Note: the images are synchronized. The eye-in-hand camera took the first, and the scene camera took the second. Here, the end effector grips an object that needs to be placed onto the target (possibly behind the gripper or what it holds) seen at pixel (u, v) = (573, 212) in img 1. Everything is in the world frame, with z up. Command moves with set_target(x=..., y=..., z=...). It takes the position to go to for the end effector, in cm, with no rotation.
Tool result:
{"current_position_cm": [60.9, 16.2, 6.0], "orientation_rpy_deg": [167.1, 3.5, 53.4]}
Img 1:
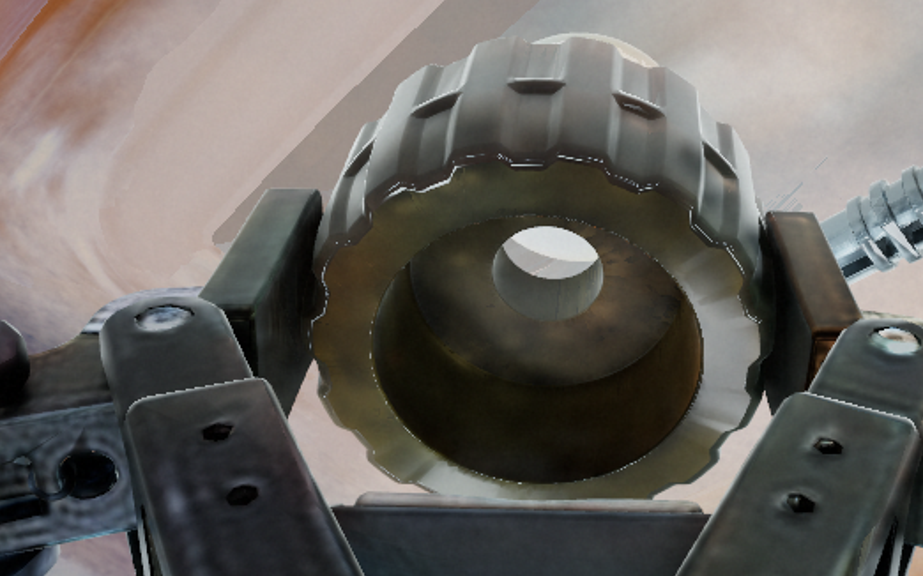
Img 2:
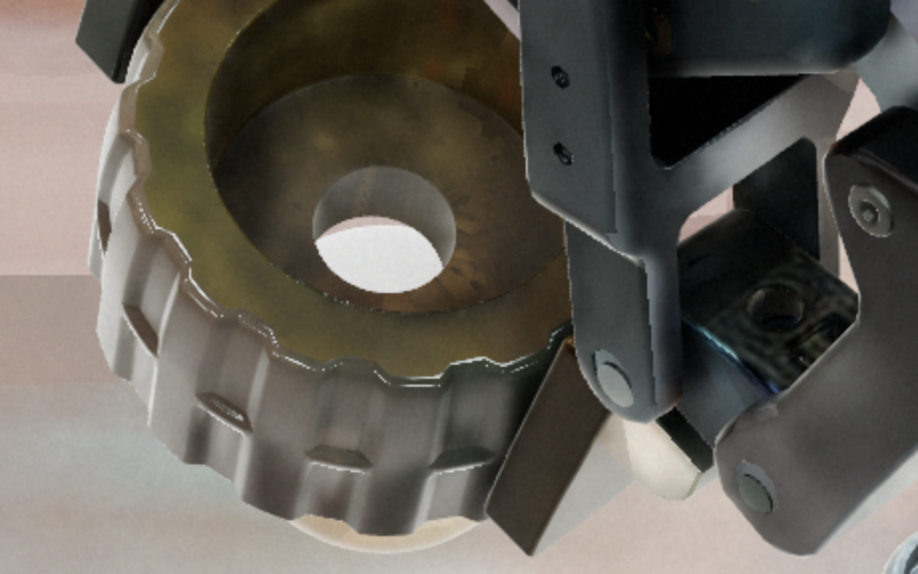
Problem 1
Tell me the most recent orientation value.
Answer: [167.1, 3.5, 53.4]

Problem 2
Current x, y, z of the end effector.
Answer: [60.9, 16.2, 6.0]

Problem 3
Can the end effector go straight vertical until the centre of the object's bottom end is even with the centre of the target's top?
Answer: set_target(x=60.9, y=16.2, z=5.4)
